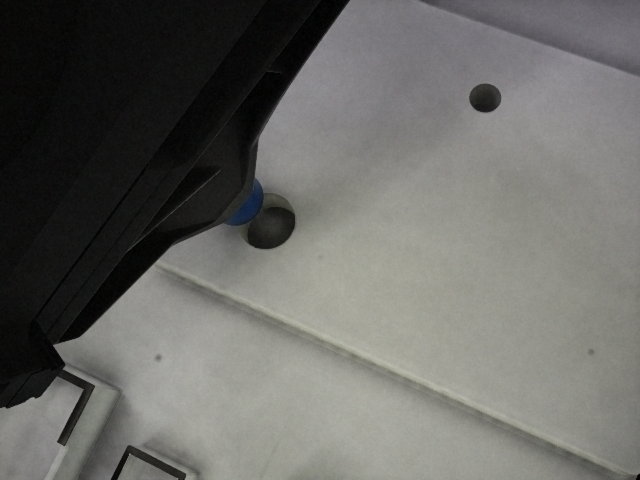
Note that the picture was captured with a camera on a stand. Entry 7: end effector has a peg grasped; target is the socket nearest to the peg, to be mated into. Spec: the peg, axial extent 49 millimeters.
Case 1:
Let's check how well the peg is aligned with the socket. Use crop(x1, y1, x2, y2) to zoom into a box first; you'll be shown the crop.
crop(170, 140, 330, 300)
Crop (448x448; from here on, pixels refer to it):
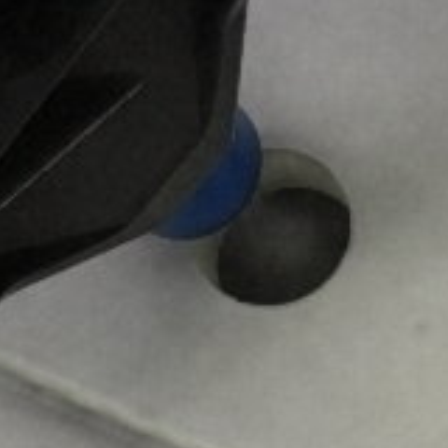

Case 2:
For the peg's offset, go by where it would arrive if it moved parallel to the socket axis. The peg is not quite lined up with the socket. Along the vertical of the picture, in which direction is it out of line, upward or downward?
Upward

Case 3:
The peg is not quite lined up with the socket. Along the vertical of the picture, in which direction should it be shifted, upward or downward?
Downward
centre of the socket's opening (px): (270, 225)
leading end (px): (187, 164)
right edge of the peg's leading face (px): (263, 159)
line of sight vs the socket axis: 19.4 degrees
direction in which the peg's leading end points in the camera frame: [0.20, 0.18, 0.96]
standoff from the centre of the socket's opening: 4 mm
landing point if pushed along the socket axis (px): (196, 177)
